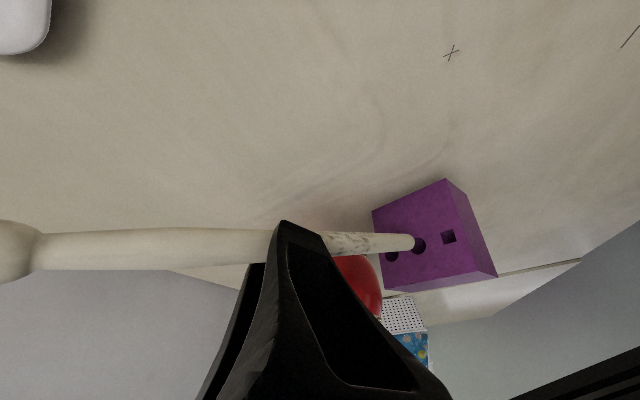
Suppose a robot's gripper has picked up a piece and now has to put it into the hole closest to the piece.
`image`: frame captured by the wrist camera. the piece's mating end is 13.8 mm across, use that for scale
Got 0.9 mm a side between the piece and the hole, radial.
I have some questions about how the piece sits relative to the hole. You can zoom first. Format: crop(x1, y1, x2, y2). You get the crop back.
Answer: crop(340, 200, 440, 300)
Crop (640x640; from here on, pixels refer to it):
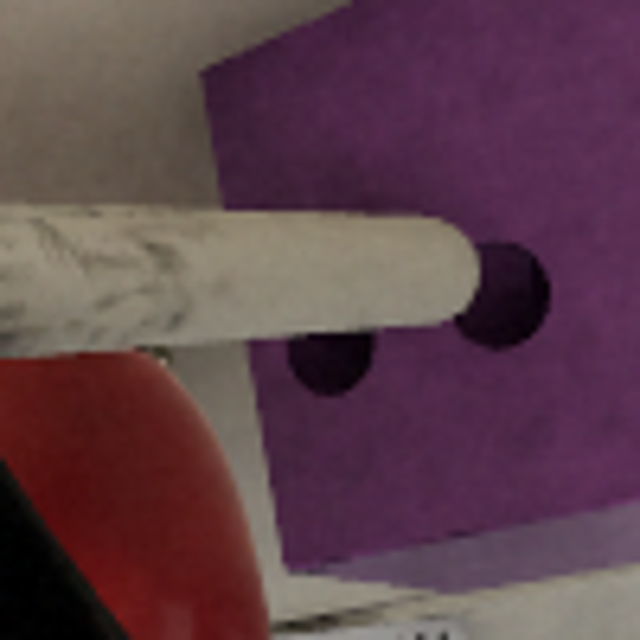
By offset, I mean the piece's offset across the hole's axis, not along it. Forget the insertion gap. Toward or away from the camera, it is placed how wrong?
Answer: Too much toward the camera
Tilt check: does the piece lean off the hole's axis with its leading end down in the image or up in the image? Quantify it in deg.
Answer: Up, 9°
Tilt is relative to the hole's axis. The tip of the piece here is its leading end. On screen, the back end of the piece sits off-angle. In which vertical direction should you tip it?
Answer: Up
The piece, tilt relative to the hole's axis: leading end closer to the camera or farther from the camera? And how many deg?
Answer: Farther, 9°
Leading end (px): [434, 269]
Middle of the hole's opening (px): [497, 294]
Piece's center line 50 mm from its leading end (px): [243, 274]
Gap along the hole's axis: 24.6 mm
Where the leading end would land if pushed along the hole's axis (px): [525, 302]
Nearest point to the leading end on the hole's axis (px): [405, 261]
